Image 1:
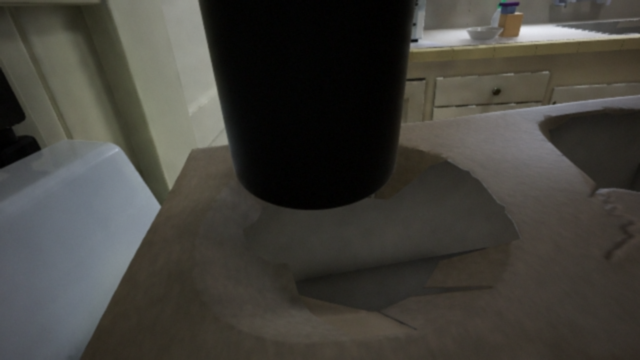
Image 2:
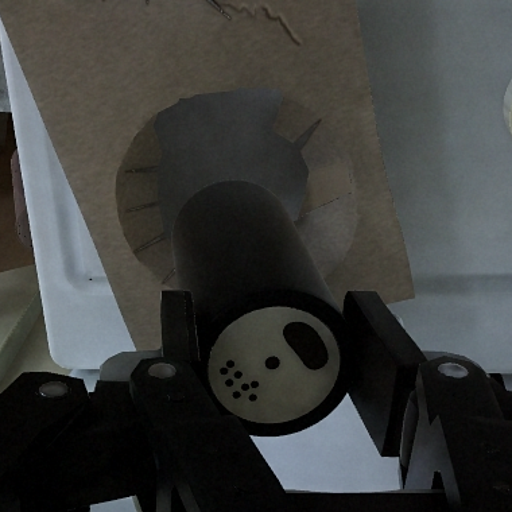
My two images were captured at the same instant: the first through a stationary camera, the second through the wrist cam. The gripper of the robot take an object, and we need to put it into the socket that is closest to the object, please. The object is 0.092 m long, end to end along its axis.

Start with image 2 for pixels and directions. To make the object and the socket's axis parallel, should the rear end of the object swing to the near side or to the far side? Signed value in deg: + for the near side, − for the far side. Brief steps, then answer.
If it were straight, the object would be seen about 23° from end-on
It's seen about 19° from end-on
Its rear end leans 23 - 19 = 4° to the near side, so its leading end points to the far side
Answer: -4

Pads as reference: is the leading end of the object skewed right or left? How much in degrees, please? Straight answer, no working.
0°

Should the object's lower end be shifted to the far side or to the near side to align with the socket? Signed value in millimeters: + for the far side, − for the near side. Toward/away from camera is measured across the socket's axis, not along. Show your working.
Image 2: leading end at (231, 238), socket at (235, 204)
Image 1: leading end at (315, 158), socket at (345, 203)
Let g be the gap along the axis, d the offset away from image 2's camera, and s the offset to the right in image 2
s ≈ -0.1 mm
In image 2 it looks 11.4 mm out along the axis: 0.34 g + 0.94 d = 11.4
In image 1 it looks 11.8 mm out along the axis: 0.84 g + 0.11 d - 0.54 s = 11.8
Solving: g = 13.0 mm, d = 7.4 mm
Answer: -7.4
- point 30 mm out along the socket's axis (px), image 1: (340, 92)
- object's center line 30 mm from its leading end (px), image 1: (309, 34)
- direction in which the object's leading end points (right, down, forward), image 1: [0.03, 0.79, 0.61]
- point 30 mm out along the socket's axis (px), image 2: (231, 237)
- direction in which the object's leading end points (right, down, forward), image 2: [-0.03, -0.42, 0.91]
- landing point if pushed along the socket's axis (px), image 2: (233, 223)
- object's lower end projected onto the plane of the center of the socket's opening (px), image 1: (319, 201)

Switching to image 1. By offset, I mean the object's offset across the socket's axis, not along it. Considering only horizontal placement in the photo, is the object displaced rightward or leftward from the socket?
It's displaced leftward.

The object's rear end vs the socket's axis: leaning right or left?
right

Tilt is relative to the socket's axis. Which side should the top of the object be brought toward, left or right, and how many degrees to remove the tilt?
Left, 3°
